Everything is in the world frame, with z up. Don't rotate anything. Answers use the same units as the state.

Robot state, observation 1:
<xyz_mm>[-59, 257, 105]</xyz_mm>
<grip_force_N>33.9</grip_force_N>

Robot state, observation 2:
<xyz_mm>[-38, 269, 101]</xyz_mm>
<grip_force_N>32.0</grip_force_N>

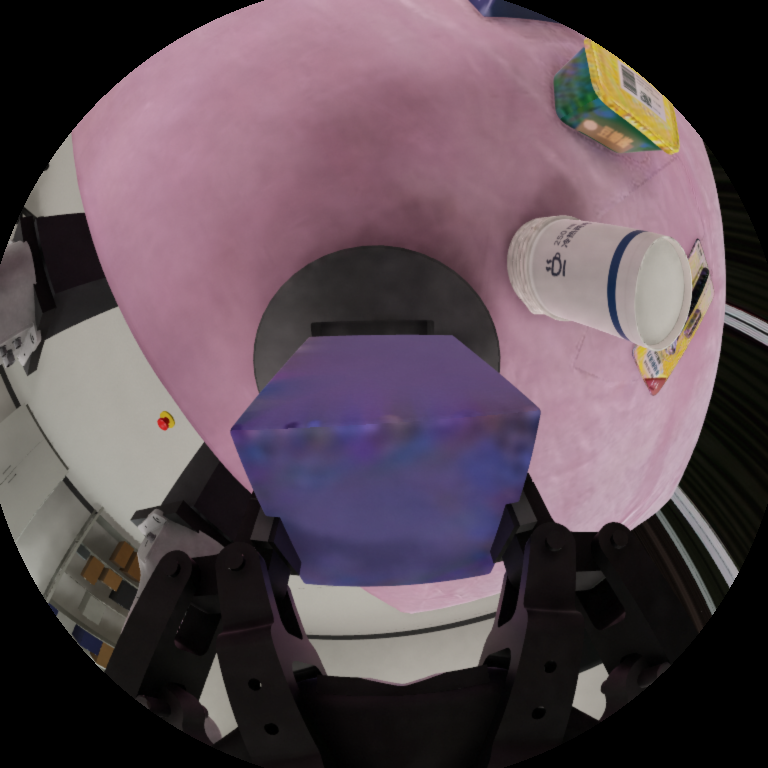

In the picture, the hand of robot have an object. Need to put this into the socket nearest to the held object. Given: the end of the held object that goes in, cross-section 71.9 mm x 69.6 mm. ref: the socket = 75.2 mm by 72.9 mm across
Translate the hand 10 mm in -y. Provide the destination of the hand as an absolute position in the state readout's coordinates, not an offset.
[-38, 259, 101]

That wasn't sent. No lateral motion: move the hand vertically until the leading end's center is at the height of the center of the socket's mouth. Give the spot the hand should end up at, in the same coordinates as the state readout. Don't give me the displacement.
[-38, 269, 66]

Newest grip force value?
32.0 N
